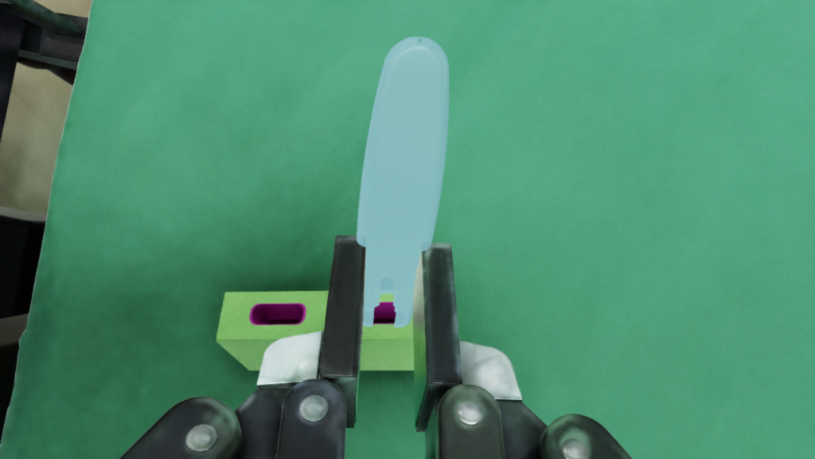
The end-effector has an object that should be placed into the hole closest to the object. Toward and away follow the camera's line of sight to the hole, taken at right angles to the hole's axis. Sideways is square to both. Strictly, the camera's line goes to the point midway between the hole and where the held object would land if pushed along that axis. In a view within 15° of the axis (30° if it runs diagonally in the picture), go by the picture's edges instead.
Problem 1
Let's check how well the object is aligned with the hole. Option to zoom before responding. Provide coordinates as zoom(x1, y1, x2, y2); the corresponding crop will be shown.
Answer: zoom(260, 239, 480, 459)
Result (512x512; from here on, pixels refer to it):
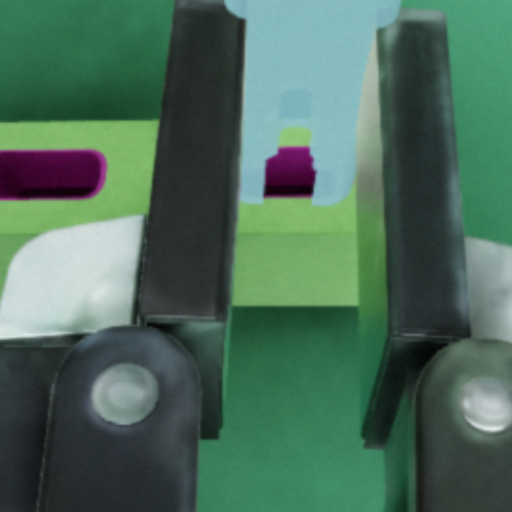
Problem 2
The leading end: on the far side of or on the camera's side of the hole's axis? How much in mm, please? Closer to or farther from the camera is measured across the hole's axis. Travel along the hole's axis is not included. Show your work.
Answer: Leading end at (288, 183), hole at (286, 172)
Gap along the axis ≈ 19.5 mm
Pushed straight in, it lands at (306, 233)
Its miss has a component of 64.5 px towards the camera
Scale that way ≈ 6.5 px/mm
Offset = 64.5 / 6.5 = 9.9 mm
So: camera's side, 9.9 mm
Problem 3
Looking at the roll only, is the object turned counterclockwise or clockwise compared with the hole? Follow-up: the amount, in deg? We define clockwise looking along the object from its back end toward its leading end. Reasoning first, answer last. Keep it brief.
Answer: Across its leading end, its midline runs from (226, 181) to (349, 185)
Matched to the hole, that would run from (226, 180) to (349, 187)
So it's rolled about 1° counterclockwise
So: counterclockwise, 1 deg
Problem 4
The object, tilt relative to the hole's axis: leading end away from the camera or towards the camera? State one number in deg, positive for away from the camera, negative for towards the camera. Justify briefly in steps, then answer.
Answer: Leading end at (288, 183)
50 mm back along its center line: (310, 13)
If it were straight, that would be at (219, 0)
The difference has a component of 39.5 px towards the camera
At about 8.72 px/mm, that's 39.5 / 8.72 = 4.5 mm
Its back end leans asin(4.5 / 50) = 5° that way, so its leading end points away from the camera
So: 5
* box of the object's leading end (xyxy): [226, 161, 349, 206]
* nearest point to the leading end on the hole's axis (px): (266, 118)
